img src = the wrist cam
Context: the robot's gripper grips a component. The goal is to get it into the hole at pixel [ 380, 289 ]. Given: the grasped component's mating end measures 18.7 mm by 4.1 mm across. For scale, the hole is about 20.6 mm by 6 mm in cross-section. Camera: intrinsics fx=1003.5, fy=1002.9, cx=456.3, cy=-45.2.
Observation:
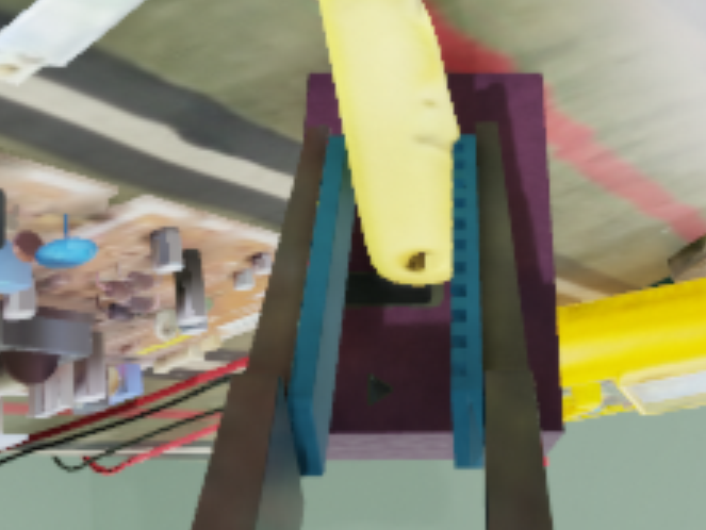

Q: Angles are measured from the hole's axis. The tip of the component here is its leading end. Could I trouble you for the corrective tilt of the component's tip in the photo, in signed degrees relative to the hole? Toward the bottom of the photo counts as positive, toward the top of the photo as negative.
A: -12°
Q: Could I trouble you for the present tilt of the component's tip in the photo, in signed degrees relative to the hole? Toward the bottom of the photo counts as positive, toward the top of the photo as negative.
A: +12°
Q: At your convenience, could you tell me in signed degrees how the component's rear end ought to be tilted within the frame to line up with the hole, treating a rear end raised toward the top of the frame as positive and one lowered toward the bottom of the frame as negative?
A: -12°
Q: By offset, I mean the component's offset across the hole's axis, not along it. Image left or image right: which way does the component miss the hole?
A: Image right
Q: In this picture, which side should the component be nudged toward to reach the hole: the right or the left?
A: It should be nudged toward the left.
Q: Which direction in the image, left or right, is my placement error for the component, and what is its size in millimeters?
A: Right, 8.6 mm
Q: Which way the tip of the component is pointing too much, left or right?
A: It points too much to the right.
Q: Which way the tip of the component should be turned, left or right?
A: It should be turned to the left.
